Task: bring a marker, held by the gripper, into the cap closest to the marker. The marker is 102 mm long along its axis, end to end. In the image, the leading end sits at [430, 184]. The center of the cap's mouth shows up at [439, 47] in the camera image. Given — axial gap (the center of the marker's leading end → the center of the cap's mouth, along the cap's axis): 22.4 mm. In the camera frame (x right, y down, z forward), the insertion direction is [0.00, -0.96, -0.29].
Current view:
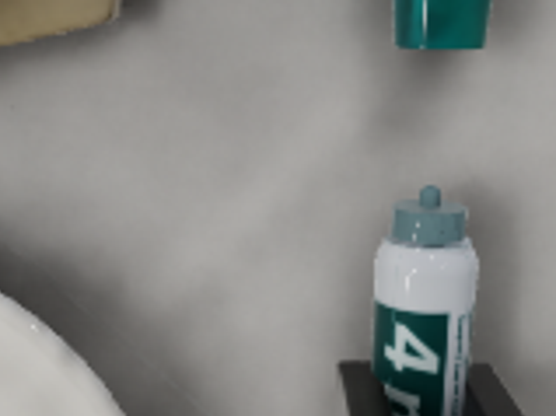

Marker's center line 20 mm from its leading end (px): [423, 297]
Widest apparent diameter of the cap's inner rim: 82 px
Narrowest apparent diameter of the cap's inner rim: 5 px
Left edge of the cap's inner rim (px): [398, 46]
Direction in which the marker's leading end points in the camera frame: [0.01, -0.96, -0.27]
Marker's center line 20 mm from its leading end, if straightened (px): [424, 296]
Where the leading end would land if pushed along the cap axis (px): [439, 48]
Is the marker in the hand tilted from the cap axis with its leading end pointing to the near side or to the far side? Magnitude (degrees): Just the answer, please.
1° to the far side
